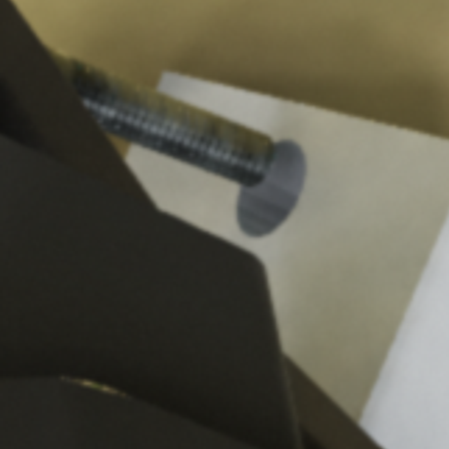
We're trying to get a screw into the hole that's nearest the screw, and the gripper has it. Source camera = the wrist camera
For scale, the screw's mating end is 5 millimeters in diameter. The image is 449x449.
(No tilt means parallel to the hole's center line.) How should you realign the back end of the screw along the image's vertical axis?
Tilt it up
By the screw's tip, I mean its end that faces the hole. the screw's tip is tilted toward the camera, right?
no
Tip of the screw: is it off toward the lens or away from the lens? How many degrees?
Away from the lens, 5°
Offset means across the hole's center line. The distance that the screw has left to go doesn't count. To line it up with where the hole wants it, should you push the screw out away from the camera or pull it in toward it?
Pull in
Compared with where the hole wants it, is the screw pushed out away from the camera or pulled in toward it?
Pushed out
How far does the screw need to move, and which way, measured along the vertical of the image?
1.7 mm toward the bottom
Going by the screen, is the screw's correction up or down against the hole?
The correction is down on the screen.
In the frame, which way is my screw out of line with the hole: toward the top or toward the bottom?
top
